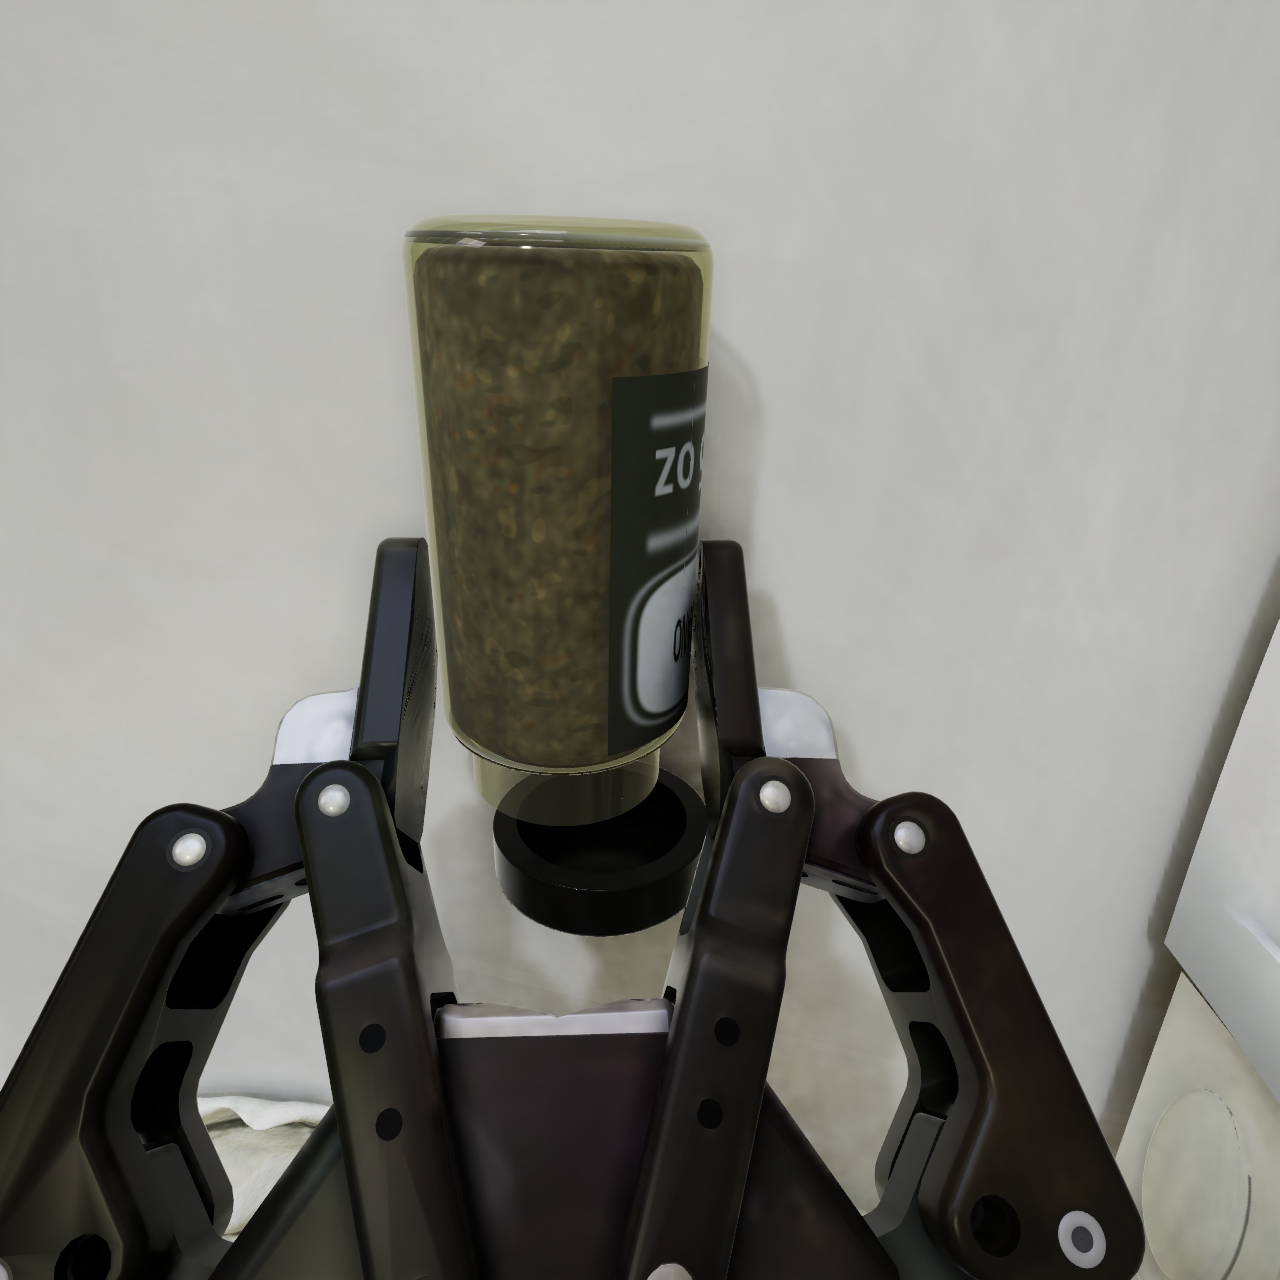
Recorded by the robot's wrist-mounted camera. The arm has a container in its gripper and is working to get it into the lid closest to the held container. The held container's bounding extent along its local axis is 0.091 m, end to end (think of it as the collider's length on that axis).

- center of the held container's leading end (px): x=567, y=767
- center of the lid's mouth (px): x=601, y=815
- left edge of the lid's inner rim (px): x=515, y=817
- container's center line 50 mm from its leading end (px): x=563, y=510
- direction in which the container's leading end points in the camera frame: [-0.03, 0.90, 0.43]
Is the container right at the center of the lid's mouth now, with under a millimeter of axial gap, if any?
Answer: no
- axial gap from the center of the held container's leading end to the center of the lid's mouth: 16.6 mm
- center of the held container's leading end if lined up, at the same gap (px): x=602, y=746
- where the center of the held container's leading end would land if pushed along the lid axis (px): x=568, y=838
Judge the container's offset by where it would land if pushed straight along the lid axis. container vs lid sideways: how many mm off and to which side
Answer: 6.8 mm, left
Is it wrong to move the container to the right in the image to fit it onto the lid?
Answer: No
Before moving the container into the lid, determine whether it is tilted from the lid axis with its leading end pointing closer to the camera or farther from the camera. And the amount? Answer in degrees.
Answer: farther, 1°
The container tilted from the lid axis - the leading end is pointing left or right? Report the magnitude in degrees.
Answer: 0°
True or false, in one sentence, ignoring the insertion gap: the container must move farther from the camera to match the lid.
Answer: True, it must move farther from the camera.
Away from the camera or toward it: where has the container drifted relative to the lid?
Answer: Toward it
